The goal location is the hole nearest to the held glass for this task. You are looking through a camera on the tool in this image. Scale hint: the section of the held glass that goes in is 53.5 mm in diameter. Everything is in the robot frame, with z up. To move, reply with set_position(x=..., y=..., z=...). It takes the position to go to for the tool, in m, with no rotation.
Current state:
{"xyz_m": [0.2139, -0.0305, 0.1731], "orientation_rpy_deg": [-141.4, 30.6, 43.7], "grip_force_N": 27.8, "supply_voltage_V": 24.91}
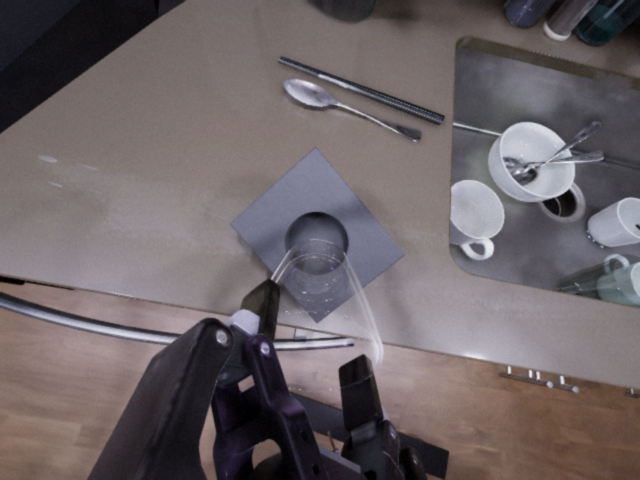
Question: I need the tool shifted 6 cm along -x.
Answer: set_position(x=0.1539, y=-0.0305, z=0.1731)
